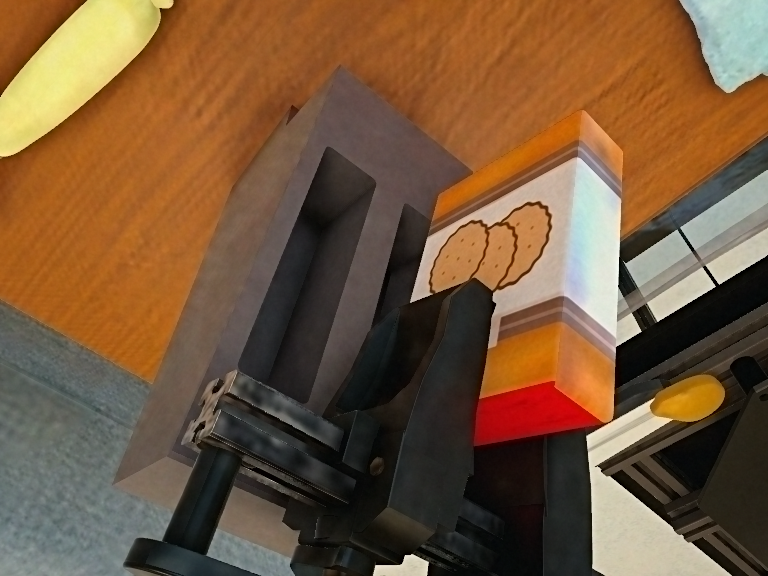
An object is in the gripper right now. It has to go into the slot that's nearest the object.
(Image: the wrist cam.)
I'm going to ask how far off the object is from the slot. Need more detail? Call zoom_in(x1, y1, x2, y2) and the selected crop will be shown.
zoom_in(260, 40, 700, 480)
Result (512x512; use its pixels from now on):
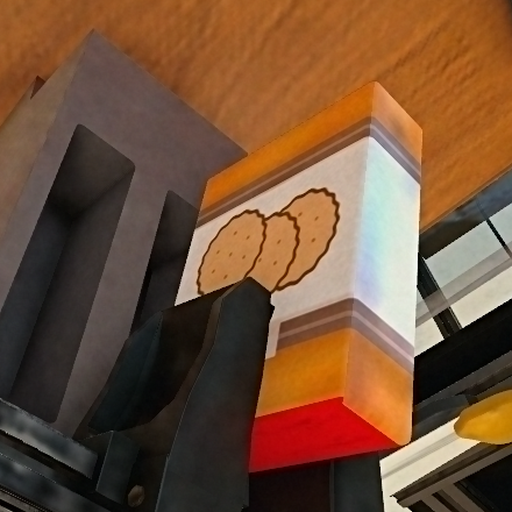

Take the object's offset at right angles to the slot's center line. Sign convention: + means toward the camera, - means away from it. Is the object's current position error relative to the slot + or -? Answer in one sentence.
The error is -.

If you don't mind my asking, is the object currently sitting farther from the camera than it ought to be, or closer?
farther

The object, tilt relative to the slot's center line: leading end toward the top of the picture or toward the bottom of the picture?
Up

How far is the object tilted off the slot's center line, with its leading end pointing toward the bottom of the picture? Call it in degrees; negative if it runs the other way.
-4.3

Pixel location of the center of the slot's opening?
[168, 320]

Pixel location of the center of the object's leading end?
[202, 315]

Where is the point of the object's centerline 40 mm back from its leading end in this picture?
[354, 252]

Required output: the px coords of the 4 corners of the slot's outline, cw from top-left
[168, 187], [220, 225], [169, 486], [98, 449]

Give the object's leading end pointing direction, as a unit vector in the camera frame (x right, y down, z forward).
[-0.63, 0.31, 0.71]

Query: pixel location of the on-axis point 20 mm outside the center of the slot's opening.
[229, 286]

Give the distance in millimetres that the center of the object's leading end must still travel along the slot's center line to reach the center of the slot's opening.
8.1 mm

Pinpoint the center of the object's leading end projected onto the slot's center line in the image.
[191, 307]

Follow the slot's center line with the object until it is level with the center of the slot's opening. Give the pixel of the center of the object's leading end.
[178, 328]
